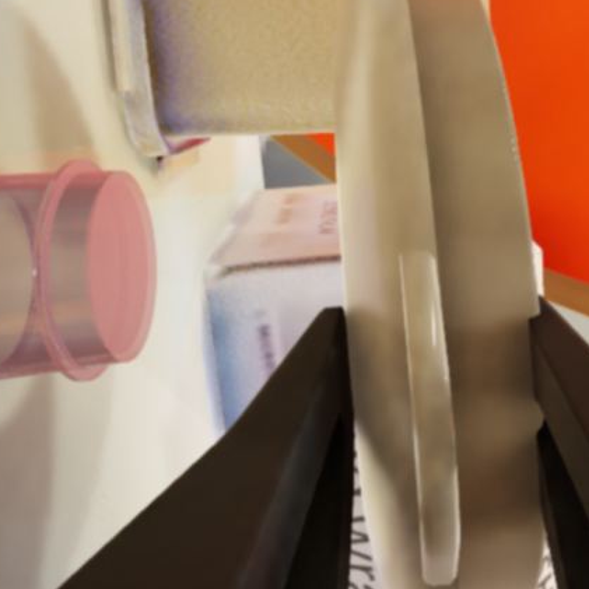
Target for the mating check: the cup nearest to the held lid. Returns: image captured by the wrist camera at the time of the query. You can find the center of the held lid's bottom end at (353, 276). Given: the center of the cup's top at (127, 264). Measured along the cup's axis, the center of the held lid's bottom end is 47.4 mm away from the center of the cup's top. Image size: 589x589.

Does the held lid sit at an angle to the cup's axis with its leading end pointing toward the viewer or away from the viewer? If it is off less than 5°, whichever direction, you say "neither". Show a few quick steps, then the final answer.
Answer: If it were straight, the held lid would be seen about 87° from end-on
It's seen about 88° from end-on
Its rear end leans 88 - 87 = 1° away from the viewer, so its leading end points toward the viewer
Final answer: neither
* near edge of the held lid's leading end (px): (341, 286)
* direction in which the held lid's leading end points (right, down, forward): [-1.00, 0.08, -0.05]
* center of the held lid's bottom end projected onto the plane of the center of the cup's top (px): (128, 296)
